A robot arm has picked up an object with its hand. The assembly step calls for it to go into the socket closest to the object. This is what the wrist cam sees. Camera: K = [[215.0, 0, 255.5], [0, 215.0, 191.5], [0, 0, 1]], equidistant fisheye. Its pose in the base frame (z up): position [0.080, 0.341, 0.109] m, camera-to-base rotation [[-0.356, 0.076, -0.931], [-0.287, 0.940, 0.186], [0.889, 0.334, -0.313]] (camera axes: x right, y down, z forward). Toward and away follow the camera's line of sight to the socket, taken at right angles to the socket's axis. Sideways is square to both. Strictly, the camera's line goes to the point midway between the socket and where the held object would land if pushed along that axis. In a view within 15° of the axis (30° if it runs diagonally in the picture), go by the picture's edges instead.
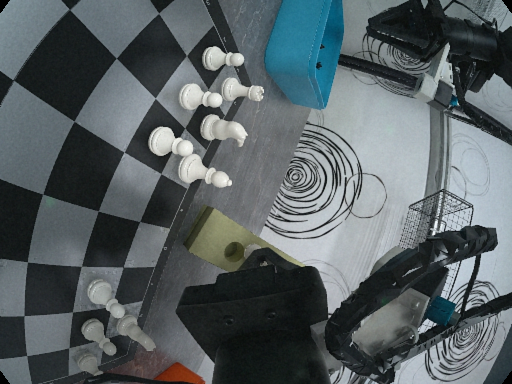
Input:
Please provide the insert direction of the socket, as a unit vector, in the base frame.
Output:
[-0.64, 0.27, -0.72]
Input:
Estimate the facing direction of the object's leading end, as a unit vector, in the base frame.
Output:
[-0.63, 0.19, -0.75]
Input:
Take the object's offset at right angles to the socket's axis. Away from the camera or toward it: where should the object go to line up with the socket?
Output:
Toward it
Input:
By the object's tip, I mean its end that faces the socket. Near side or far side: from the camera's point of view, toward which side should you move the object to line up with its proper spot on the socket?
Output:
Near side
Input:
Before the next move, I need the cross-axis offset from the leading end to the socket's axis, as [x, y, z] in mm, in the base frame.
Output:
[11.8, 2.7, -9.5]
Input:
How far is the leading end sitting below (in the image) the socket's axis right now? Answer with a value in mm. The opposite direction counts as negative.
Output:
-9.3
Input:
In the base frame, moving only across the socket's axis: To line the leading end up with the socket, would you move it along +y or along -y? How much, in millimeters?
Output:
+y, 2.7 mm
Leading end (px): (251, 251)
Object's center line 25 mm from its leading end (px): (265, 261)
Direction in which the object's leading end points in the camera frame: [-0.50, -0.12, 0.86]
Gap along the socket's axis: 6.4 mm
